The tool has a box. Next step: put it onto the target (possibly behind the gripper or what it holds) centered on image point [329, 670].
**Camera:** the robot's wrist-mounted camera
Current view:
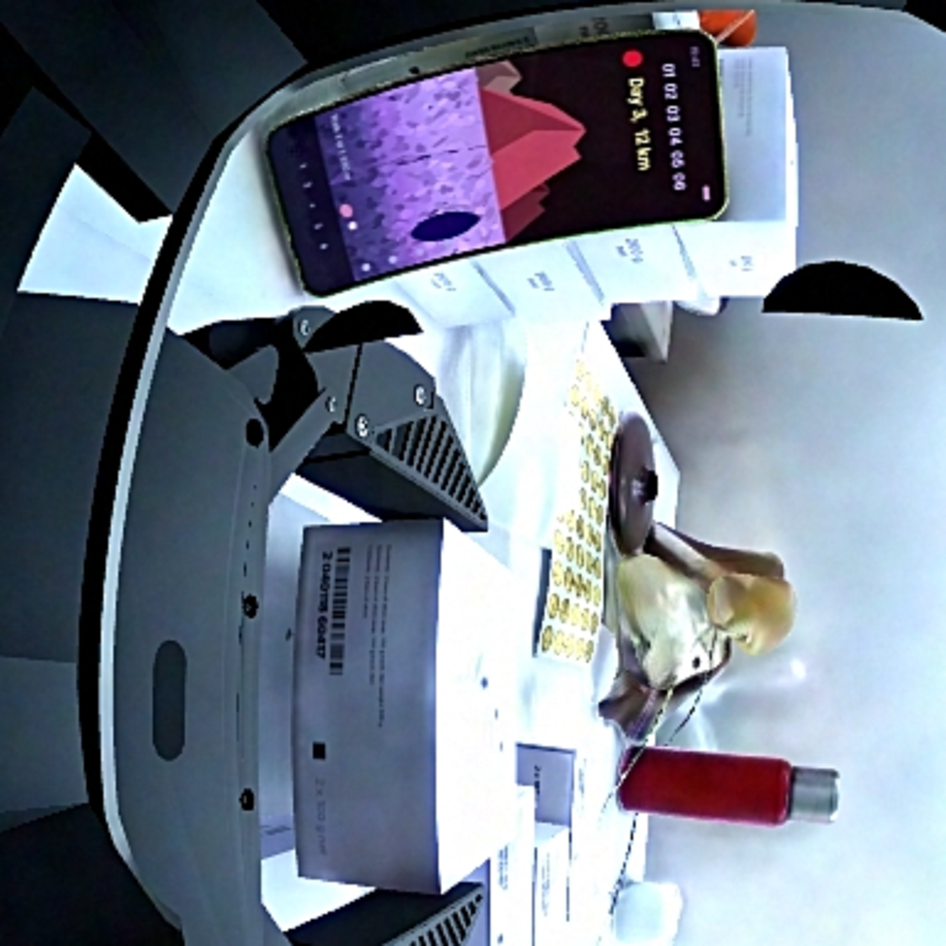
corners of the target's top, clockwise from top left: [275, 488], [416, 563], [384, 809], [224, 819]
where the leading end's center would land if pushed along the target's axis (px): [328, 698]
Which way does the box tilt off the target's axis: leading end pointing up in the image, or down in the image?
down
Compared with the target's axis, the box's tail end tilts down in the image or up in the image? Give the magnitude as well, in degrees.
5.2 deg up
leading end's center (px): [358, 703]
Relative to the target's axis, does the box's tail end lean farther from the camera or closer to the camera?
farther
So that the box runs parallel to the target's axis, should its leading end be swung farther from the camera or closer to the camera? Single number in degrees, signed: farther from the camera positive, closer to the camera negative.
10.9
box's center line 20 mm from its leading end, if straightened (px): [404, 710]
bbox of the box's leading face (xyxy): [297, 525, 412, 877]
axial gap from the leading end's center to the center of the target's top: 14.5 mm
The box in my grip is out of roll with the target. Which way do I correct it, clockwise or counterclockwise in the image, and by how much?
Clockwise, by 4.0°.
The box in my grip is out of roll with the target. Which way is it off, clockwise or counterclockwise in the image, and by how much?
Counterclockwise, by 4.0°.
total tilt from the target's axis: 12.1 deg
